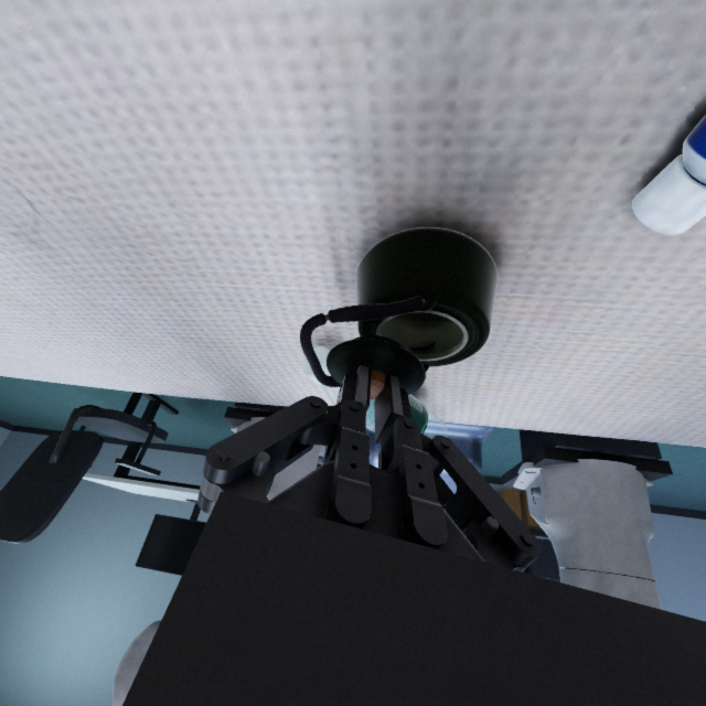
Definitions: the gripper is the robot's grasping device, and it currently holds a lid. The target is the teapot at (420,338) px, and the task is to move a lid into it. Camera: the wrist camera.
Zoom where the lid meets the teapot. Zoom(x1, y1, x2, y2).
zoom(200, 230, 490, 520)
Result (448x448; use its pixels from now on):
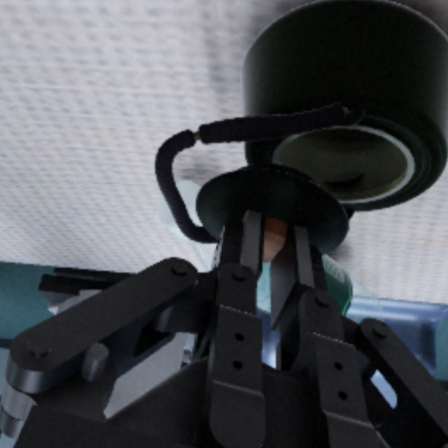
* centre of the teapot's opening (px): (341, 168)
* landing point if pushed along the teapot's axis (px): (279, 161)

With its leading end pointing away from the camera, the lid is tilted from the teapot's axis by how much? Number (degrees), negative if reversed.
5

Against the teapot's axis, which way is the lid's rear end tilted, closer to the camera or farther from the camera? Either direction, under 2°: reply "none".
closer
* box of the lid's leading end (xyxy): [225, 162, 326, 223]

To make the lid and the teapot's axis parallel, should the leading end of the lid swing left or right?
left

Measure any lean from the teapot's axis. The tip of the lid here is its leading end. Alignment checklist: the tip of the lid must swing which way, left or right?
left
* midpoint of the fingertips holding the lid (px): (267, 248)
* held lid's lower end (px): (274, 195)
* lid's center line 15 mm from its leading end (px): (268, 225)
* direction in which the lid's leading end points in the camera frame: [0.20, -0.80, 0.57]

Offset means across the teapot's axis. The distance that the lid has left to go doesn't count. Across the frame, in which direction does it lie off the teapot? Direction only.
left

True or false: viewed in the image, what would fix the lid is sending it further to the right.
True
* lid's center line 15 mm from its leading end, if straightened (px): (270, 227)
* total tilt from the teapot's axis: 5°
